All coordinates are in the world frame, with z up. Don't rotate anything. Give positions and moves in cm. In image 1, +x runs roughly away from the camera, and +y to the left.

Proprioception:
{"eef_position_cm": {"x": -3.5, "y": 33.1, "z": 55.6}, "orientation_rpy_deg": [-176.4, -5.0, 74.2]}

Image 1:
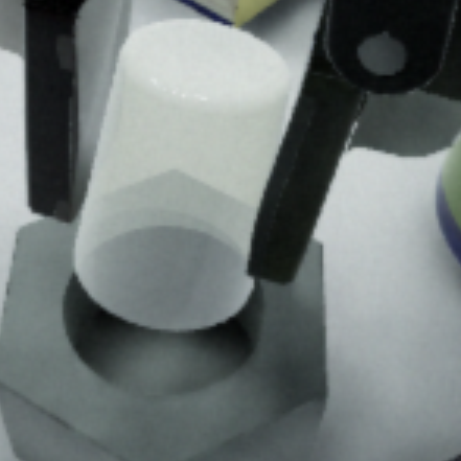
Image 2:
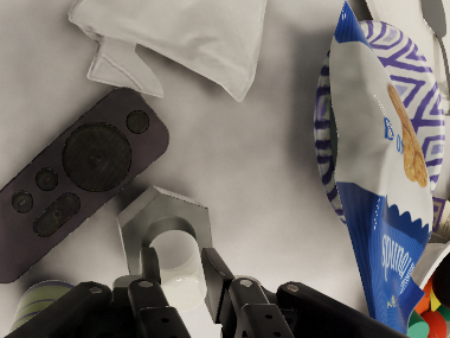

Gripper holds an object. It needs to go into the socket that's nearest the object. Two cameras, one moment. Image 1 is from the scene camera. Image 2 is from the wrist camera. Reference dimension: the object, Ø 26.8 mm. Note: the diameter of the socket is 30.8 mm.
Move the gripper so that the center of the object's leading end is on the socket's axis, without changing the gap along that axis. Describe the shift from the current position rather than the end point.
{"x": -0.3, "y": 0.0, "z": 0.0}
